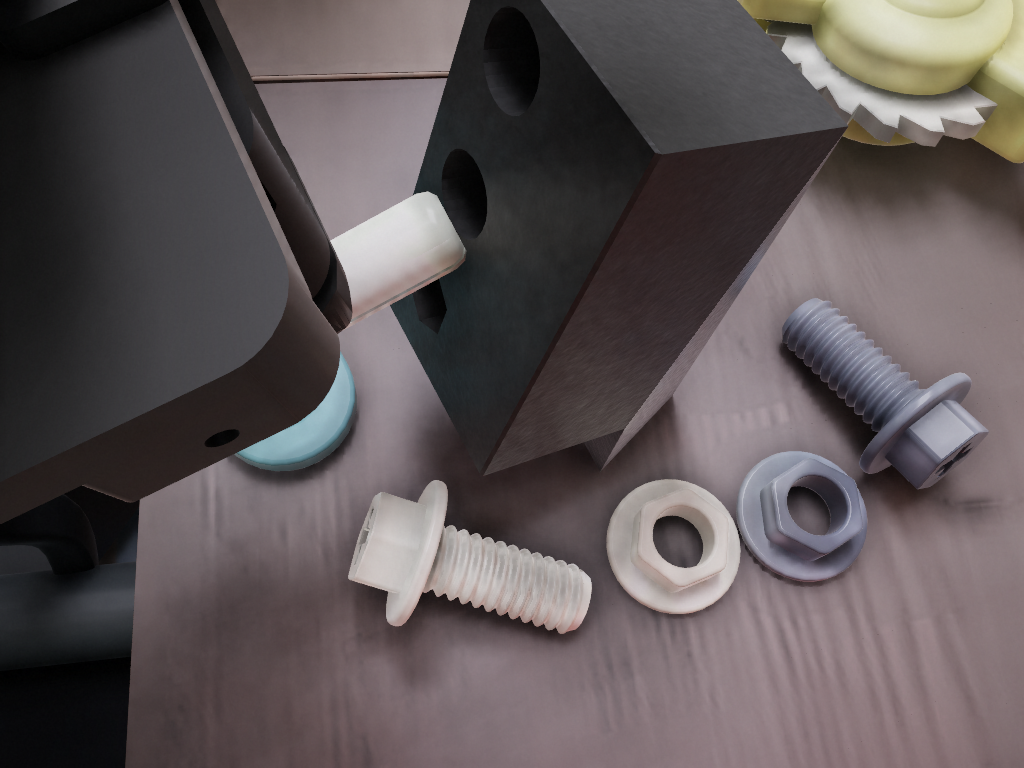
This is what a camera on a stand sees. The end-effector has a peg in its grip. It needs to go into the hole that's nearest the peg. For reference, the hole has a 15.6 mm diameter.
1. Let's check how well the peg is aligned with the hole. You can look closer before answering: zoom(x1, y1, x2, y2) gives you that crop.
zoom(300, 90, 550, 340)
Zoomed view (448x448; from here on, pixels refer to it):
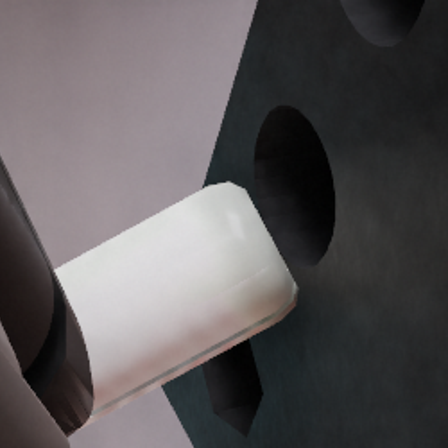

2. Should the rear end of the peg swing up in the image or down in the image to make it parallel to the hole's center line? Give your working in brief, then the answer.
Leading end at [272, 239]
10 mm back along its center line: [181, 288]
If it were straight, that would be at [179, 255]
The difference has a component of 34.0 px down in the image
At about 10.59 px/mm, that's 34.0 / 10.59 = 3.2 mm
Its rear end leans asin(3.2 / 10) = 19° that way, so its leading end points up in the image
Answer: Up

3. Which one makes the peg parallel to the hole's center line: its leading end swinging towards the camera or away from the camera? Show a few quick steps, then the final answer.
If it were straight, the peg would be seen about 62° from end-on
It's seen about 90° from end-on
Its rear end leans 90 - 62 = 28° away from the camera, so its leading end points towards the camera
Answer: Away

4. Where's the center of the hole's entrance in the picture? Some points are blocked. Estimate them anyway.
[293, 187]

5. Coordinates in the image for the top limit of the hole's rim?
[279, 105]

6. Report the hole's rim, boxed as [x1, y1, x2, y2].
[253, 105, 335, 268]

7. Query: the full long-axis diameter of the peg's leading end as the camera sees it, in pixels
143 px

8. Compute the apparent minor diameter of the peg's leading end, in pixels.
1 px

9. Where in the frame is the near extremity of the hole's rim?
[333, 180]

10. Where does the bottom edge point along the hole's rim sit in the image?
[306, 268]

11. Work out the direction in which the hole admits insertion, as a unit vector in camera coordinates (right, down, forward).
[0.84, -0.24, 0.49]

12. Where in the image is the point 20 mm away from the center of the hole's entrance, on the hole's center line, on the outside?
[104, 217]

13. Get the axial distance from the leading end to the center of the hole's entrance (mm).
3.1 mm

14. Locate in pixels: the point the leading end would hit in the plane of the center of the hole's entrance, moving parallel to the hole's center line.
[299, 234]
